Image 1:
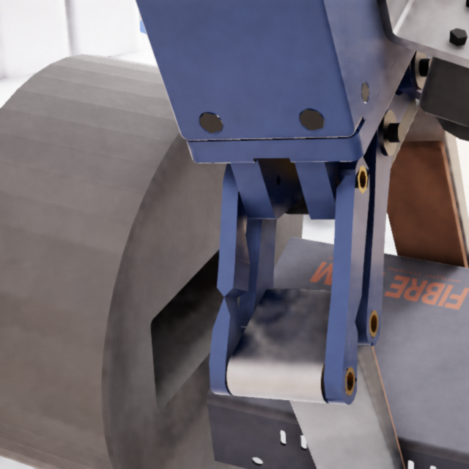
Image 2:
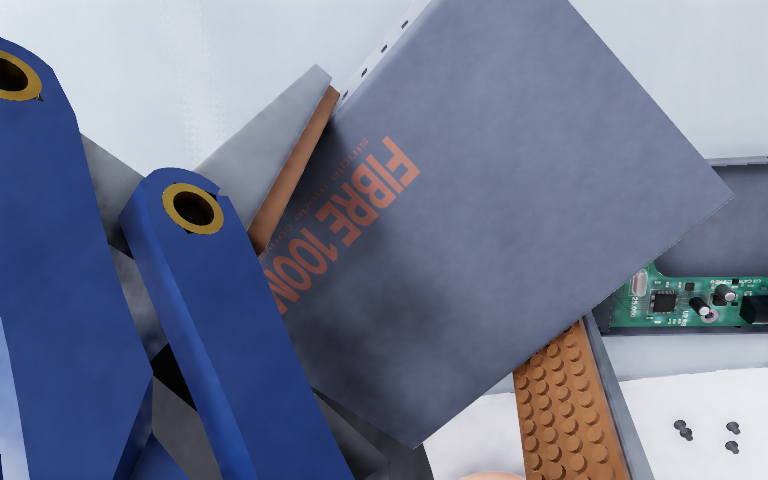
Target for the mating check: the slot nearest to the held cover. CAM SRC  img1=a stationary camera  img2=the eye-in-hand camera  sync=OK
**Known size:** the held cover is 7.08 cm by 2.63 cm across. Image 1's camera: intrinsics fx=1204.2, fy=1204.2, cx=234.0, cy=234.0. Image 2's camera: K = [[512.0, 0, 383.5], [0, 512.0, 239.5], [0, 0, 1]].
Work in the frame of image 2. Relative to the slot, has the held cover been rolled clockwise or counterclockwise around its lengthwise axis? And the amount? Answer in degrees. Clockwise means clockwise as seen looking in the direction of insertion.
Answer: 8° counterclockwise

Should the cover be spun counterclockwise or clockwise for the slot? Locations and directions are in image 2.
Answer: Clockwise

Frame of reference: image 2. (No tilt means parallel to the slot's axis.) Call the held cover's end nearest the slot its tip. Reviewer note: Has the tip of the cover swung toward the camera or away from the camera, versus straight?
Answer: The tip has swung 2° away from the camera.

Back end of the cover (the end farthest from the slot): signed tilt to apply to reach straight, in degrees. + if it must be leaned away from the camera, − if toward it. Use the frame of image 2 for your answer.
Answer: 2°

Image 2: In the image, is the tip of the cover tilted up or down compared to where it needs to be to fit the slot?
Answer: down

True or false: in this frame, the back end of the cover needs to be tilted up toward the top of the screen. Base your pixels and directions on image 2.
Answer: False

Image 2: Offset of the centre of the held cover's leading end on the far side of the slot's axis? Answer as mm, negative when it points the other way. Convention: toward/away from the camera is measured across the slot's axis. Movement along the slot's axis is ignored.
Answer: 13.4

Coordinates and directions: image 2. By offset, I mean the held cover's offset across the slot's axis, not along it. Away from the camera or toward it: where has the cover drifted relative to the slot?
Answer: Away from it

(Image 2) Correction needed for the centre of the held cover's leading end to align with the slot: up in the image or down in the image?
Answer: Down

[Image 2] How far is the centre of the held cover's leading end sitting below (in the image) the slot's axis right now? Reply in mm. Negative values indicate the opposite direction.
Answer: -8.2
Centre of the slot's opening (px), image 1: (218, 297)
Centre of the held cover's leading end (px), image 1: (255, 342)
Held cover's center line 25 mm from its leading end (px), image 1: (336, 359)
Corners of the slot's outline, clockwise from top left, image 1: (273, 192), (274, 276), (157, 414), (150, 322)
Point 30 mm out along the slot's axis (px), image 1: (314, 321)
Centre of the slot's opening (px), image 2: (280, 415)
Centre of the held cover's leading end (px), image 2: (312, 348)
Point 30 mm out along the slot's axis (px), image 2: (370, 346)
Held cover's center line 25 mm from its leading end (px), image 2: (375, 286)
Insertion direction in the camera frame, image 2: [-0.73, 0.61, 0.31]
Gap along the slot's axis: 9.9 mm
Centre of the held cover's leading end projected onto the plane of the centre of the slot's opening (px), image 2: (287, 368)
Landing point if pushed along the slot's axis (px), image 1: (225, 334)

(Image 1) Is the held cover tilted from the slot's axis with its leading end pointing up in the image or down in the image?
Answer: Down

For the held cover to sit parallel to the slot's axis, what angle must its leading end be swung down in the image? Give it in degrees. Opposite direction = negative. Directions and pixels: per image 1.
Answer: -3
